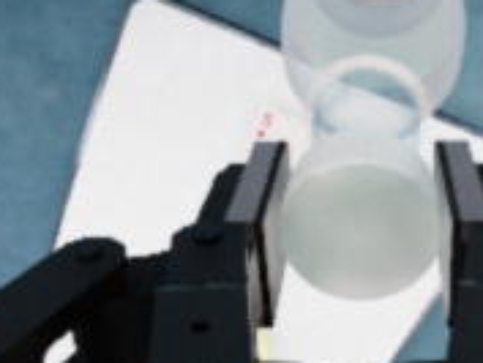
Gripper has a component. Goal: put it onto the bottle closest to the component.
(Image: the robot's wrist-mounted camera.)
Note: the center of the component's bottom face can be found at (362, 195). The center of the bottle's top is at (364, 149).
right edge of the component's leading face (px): (435, 200)
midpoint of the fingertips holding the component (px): (361, 195)
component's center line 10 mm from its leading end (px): (361, 219)
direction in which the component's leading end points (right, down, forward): [-0.02, -0.32, 0.95]
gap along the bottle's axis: 13.9 mm
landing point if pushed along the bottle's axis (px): (364, 163)
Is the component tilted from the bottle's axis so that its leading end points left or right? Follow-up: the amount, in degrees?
0°
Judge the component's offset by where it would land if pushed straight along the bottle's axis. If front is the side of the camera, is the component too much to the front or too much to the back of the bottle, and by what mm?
Too much to the back, 3.7 mm.
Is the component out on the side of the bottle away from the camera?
Yes
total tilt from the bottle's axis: 3°
